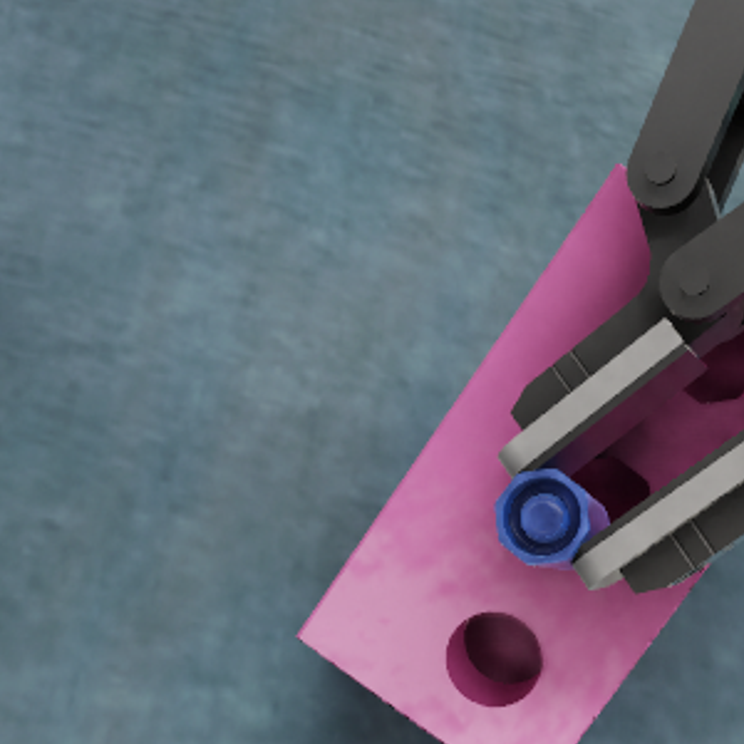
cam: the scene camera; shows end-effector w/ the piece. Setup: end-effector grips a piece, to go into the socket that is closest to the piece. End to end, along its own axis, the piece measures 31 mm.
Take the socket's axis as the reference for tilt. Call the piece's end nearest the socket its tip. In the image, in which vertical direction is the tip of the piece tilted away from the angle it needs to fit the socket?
Down

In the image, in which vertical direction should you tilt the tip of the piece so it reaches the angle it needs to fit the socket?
Up

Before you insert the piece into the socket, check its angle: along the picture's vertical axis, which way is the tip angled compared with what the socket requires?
Down

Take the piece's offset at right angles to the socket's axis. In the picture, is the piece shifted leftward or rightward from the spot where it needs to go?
It's shifted leftward.

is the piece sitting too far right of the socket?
no

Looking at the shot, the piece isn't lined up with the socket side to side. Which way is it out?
Left

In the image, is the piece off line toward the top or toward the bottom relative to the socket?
Toward the bottom

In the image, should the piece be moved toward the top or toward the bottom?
Top

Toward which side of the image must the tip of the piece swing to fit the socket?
Left

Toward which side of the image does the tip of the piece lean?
Right

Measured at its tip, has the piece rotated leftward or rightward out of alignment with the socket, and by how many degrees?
Rightward, 3.4°
